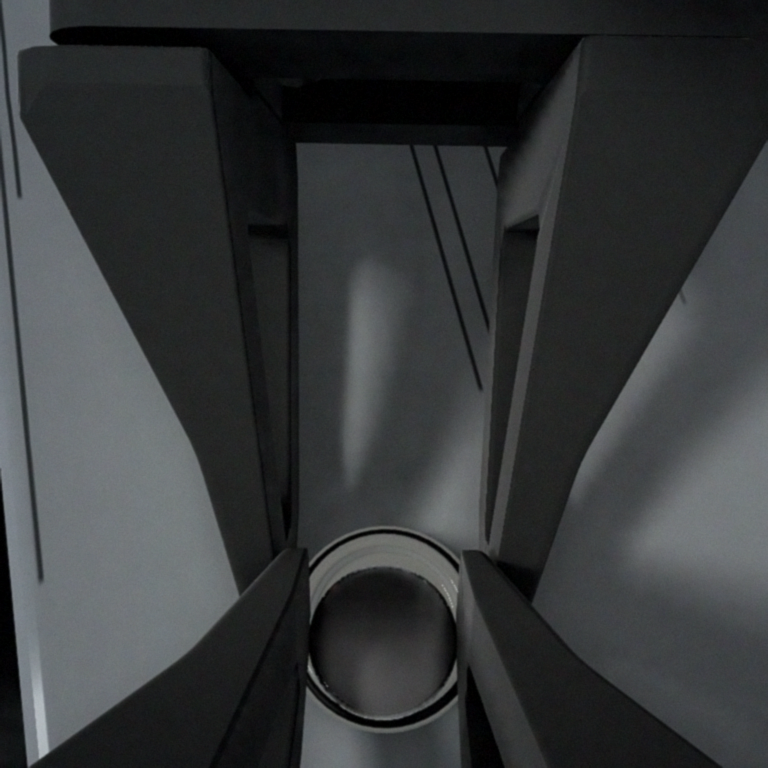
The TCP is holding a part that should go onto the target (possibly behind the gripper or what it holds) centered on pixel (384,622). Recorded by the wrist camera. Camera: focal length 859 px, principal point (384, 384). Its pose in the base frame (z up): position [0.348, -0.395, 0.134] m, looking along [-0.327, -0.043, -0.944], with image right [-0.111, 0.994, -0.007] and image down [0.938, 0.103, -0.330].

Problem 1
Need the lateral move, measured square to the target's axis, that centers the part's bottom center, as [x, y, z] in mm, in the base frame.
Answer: [-2.8, -0.1, 0.0]
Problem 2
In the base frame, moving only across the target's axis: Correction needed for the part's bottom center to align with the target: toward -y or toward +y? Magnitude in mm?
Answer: 0 mm
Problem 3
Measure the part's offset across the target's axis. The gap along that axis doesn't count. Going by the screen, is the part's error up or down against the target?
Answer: The error is down on the screen.
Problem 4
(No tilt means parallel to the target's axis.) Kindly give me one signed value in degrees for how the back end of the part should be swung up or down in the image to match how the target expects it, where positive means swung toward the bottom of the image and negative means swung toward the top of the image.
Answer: +5.2°
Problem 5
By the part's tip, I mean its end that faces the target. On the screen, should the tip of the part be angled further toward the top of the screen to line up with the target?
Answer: Yes
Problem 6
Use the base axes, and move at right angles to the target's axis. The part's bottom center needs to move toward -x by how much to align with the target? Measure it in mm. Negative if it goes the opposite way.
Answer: 3
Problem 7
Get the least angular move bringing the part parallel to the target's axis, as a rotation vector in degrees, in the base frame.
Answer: [0, 5, 0]
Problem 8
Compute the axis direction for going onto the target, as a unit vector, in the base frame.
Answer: [0.00, 0.00, -1.00]
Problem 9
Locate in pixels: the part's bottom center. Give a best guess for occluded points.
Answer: (383, 641)
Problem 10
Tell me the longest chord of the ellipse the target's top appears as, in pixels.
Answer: 186 px
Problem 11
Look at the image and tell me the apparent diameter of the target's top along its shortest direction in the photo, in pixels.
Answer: 178 px
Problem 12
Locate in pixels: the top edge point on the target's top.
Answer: (384, 532)
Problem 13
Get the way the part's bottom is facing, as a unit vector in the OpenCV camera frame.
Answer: [-0.01, 0.41, 0.91]
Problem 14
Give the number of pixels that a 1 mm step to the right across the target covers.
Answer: 7.1
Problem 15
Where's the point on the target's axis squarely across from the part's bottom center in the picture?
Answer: (384, 620)
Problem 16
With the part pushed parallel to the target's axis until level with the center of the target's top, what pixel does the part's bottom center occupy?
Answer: (383, 643)
